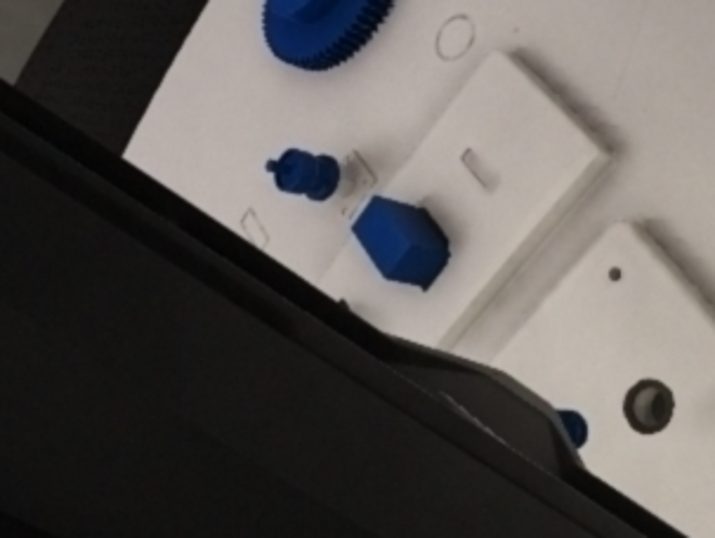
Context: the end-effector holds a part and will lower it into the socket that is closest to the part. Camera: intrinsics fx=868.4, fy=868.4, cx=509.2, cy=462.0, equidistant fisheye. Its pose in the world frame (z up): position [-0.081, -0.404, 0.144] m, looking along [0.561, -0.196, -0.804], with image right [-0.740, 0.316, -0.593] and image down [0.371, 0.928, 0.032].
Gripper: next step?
Tilt the part's rear end 5.9 degrees away from the viewer, pivoting on its leading end. Shift the part 5 mm toward the top of the picture. Then slide it straight in.

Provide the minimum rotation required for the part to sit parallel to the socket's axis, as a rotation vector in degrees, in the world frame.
[3, 5, 0]

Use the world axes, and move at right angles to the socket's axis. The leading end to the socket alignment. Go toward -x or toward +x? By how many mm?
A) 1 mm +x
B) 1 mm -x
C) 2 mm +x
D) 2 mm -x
D

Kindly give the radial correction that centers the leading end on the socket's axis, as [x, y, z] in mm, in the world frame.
[-1.8, -5.1, 0.0]

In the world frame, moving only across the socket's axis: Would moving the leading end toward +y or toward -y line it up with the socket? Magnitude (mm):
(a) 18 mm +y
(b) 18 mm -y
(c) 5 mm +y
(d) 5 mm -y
d
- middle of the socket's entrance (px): (648, 406)
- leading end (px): (568, 430)
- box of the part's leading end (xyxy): [550, 409, 588, 452]
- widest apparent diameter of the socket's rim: 39 px
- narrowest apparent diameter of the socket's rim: 34 px
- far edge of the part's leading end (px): (549, 430)
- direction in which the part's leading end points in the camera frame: [0.51, -0.05, 0.86]
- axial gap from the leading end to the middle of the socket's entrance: 34 mm
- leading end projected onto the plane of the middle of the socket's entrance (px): (649, 430)
